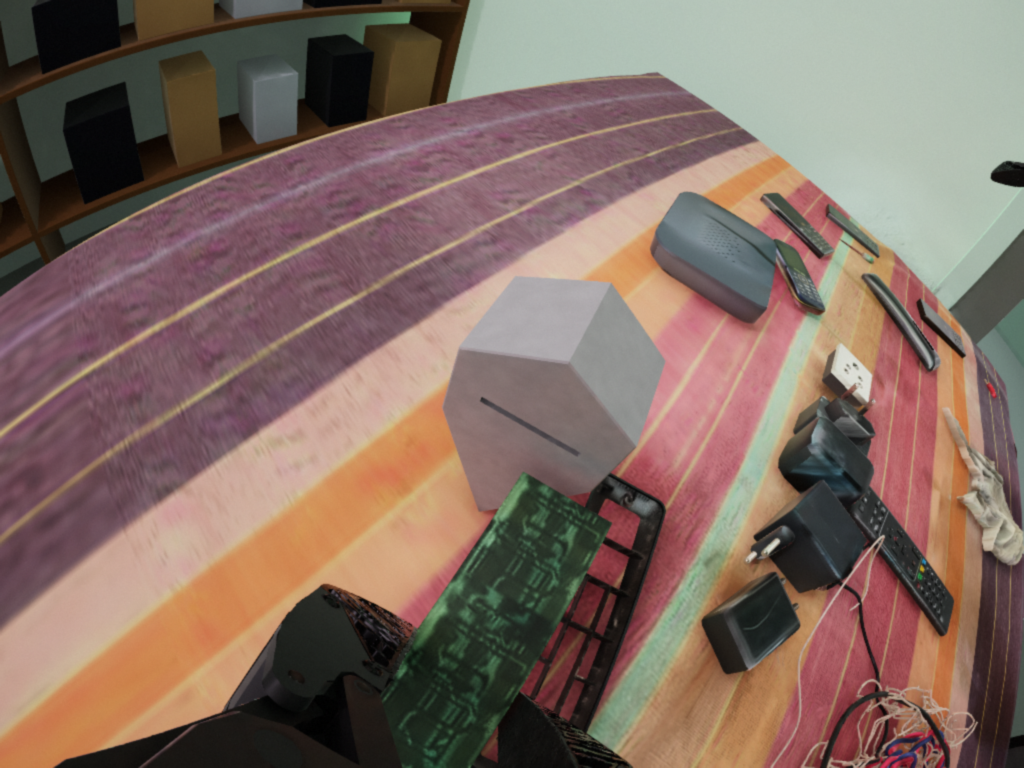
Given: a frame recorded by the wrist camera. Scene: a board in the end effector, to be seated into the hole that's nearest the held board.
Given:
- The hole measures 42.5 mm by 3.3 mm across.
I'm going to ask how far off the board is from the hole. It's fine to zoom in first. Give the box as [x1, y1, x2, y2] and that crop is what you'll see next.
[330, 208, 890, 768]
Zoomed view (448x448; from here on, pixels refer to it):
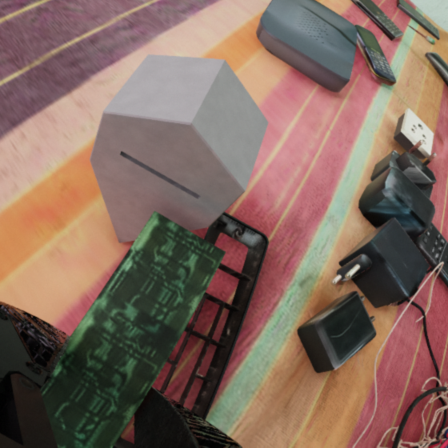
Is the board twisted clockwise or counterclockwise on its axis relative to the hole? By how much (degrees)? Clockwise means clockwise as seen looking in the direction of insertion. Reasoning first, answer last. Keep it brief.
Across its leading end, its midline runs from (154, 211) to (225, 252)
Matched to the hole, that would run from (155, 209) to (224, 253)
So it's rolled about 6° counterclockwise
Final answer: Counterclockwise, 6 deg
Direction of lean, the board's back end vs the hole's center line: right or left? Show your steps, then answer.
Leading end at (190, 231)
50 mm back along its center line: (138, 319)
If it were straight, that would be at (146, 322)
The difference has a component of 8.7 px left
At about 2.31 px/mm, that's 8.7 / 2.31 = 3.8 mm
Its back end leans asin(3.8 / 50) = 4° that way, so its leading end points right
Final answer: Left
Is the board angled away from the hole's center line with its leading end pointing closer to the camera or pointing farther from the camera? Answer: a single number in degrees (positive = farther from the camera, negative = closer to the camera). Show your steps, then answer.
Leading end at (190, 231)
50 mm back along its center line: (138, 319)
If it were straight, that would be at (146, 322)
The difference has a component of 1.6 px farther from the camera
At about 0.58 px/mm, that's 1.6 / 0.58 = 2.8 mm
Its back end leans asin(2.8 / 50) = 3° that way, so its leading end points closer to the camera
Final answer: -3
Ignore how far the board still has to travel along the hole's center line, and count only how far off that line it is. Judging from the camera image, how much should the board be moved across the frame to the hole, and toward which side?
24.8 mm toward the left
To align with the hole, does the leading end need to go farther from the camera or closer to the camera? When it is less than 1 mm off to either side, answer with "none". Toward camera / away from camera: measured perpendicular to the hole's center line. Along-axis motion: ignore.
Closer
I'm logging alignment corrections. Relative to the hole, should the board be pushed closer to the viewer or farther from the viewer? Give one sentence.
It should be pushed closer to the viewer.
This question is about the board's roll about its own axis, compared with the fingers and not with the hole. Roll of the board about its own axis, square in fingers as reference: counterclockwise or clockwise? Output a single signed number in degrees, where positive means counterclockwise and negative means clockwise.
+9
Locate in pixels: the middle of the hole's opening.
(160, 175)
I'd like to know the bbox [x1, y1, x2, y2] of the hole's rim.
[119, 150, 200, 199]
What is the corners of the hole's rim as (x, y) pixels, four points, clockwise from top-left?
(121, 150), (200, 196), (198, 199), (119, 154)
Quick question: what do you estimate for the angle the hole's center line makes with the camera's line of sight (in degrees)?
56 deg
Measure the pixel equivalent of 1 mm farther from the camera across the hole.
1.2
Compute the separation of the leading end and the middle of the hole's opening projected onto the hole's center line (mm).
10.0 mm
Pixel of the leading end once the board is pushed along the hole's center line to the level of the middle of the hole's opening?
(197, 215)
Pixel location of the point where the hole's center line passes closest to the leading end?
(151, 191)
